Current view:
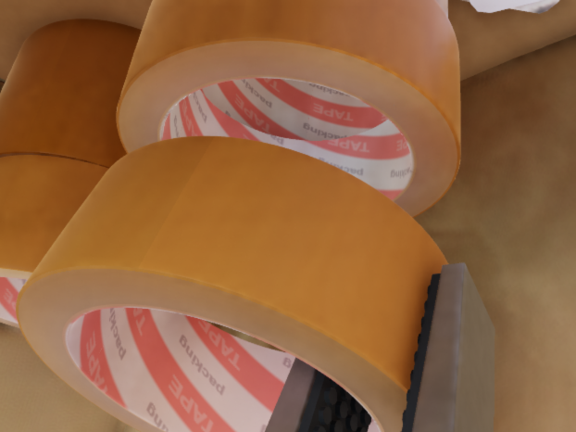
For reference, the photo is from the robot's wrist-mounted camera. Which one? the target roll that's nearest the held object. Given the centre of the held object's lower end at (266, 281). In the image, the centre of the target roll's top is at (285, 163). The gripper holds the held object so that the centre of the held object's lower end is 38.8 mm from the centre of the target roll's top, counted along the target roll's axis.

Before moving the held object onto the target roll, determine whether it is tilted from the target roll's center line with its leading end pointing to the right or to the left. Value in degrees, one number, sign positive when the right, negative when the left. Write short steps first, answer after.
Leading end at (266, 281)
30 mm back along its center line: (227, 382)
If it were straight, that would be at (249, 395)
The difference has a component of 23.3 px to the left
At about 4.15 px/mm, that's 23.3 / 4.15 = 5.6 mm
Its rear end leans asin(5.6 / 30) = 11° that way, so its leading end points to the right
=> 11

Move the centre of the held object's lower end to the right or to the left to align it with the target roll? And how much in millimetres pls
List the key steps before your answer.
Leading end at (266, 281), target roll at (285, 163)
Gap along the axis ≈ 38.8 mm
Pushed straight on, it lands at (285, 160)
Its miss has a component of 0.4 px to the left
Scale that way ≈ 3.31 px/mm
Offset = 0.4 / 3.31 = 0.1 mm
=> Right, 0.1 mm

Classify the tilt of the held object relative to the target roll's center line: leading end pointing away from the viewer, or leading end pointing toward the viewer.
Away

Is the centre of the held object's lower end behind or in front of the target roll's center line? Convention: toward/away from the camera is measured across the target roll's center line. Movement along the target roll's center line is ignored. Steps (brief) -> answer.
Leading end at (266, 281), target roll at (285, 163)
Gap along the axis ≈ 38.8 mm
Pushed straight on, it lands at (285, 160)
Its miss has a component of 2.7 px toward the viewer
Scale that way ≈ 1.79 px/mm
Offset = 2.7 / 1.79 = 1.5 mm
=> In front
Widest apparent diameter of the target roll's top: 346 px
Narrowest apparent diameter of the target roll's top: 194 px
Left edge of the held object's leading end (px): (96, 227)
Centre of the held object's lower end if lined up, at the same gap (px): (267, 283)
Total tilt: 17 deg
